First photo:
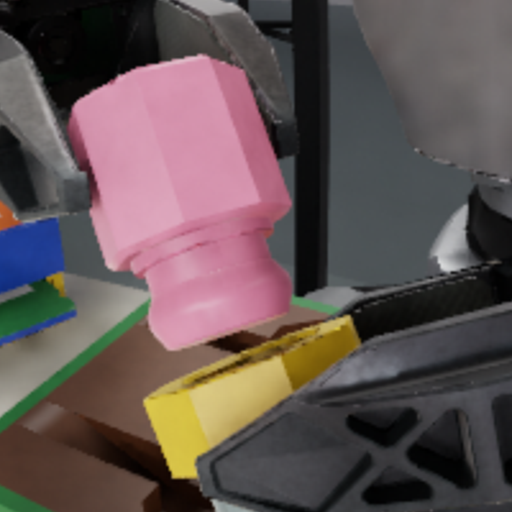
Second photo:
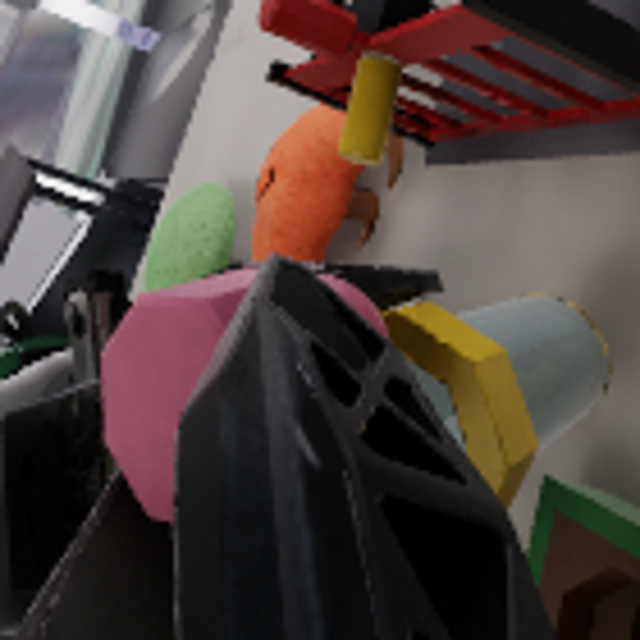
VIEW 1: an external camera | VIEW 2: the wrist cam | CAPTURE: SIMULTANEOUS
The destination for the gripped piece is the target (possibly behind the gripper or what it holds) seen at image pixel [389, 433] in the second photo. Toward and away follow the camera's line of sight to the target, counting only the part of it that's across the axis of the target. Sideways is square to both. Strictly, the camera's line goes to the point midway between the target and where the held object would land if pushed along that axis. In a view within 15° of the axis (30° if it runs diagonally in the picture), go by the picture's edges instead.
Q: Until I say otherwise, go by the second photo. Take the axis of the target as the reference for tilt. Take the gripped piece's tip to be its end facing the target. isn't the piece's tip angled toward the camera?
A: yes
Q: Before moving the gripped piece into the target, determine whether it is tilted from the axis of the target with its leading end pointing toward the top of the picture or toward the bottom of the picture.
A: up
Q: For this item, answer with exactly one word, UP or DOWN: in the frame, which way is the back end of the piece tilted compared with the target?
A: DOWN
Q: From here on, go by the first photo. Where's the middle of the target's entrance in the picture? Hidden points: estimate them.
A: [249, 356]
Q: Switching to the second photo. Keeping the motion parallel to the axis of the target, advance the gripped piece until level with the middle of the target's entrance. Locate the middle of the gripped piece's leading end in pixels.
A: [355, 336]
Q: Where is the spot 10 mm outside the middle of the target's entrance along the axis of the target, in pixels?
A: [358, 448]
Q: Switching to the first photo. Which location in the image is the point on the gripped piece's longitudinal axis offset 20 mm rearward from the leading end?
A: [188, 204]
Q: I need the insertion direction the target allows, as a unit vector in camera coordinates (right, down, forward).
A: [0.36, 0.93, -0.03]
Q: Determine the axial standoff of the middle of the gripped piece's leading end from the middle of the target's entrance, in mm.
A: 5.5 mm
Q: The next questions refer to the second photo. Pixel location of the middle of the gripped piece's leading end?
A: [338, 340]
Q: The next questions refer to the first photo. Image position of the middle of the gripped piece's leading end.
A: [229, 332]
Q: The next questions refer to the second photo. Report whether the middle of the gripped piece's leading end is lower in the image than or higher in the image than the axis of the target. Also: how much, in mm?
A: higher, 15.1 mm
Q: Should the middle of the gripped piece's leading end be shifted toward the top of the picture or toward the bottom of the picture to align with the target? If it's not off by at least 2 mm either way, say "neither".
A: down
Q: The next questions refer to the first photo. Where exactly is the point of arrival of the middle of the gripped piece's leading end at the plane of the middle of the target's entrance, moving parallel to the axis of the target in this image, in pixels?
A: [243, 366]
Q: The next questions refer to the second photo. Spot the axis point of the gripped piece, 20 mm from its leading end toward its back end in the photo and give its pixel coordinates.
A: [262, 373]
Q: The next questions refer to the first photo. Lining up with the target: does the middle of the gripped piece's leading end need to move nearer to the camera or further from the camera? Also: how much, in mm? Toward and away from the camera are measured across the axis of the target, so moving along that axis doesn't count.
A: further, 15.0 mm
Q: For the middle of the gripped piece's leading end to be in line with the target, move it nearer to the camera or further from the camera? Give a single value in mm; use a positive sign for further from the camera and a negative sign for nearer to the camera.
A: 15.0
